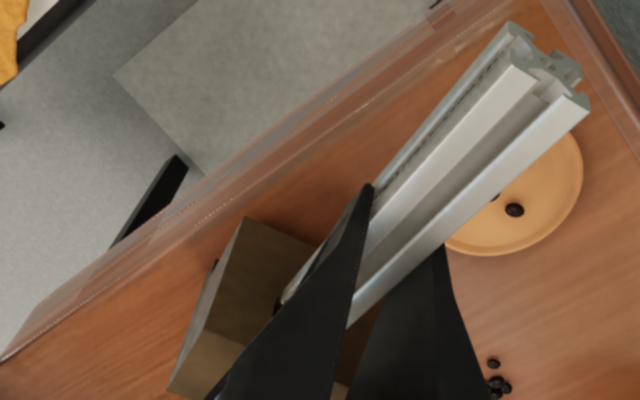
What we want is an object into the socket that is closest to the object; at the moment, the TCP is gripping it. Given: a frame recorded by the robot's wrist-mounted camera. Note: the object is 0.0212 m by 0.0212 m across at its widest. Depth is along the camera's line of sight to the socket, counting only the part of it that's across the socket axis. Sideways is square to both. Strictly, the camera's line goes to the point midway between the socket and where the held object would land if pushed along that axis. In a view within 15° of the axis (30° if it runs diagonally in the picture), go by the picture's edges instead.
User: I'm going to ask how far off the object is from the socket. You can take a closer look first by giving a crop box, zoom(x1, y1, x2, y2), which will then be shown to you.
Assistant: zoom(170, 110, 460, 400)
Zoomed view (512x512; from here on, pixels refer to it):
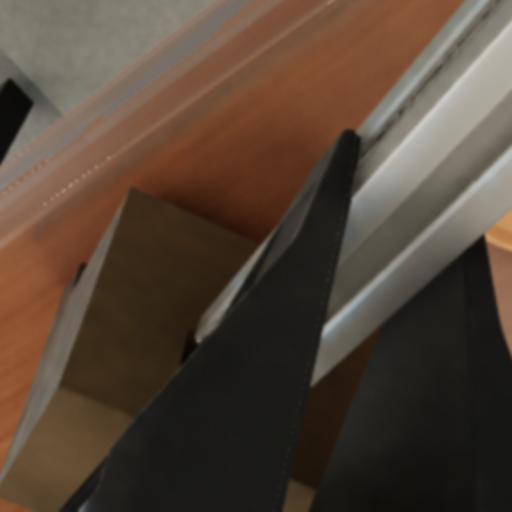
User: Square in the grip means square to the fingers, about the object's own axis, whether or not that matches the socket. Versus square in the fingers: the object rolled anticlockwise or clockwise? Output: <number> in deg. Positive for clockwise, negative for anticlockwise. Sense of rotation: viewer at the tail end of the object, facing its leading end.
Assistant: 3
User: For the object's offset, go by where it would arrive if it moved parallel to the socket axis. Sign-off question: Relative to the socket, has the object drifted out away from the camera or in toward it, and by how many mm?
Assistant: In toward the camera, 3.0 mm
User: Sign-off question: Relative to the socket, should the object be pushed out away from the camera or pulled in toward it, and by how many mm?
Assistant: Out away from the camera, 3.0 mm
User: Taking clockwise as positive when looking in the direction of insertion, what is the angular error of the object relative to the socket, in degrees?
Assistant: 2°
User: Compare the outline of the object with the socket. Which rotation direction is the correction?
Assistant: Counterclockwise
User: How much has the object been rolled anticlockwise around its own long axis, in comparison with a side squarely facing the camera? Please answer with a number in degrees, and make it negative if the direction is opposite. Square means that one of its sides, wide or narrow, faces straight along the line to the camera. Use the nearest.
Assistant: 24
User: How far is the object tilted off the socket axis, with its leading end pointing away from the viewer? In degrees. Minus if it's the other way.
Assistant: 6
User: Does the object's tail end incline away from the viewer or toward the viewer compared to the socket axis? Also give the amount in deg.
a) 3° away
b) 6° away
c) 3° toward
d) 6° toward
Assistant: d
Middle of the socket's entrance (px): (224,382)
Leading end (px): (232,371)
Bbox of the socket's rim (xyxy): [170, 327, 272, 441]
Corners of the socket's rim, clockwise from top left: (189,327), (272,363), (261,441), (170,404)
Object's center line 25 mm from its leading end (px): (282,318)
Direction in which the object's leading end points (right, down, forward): [-0.43, 0.58, 0.69]
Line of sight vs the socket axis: 41°
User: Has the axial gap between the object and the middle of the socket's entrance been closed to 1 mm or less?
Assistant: No
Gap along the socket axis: 8.3 mm
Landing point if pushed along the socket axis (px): (217,390)
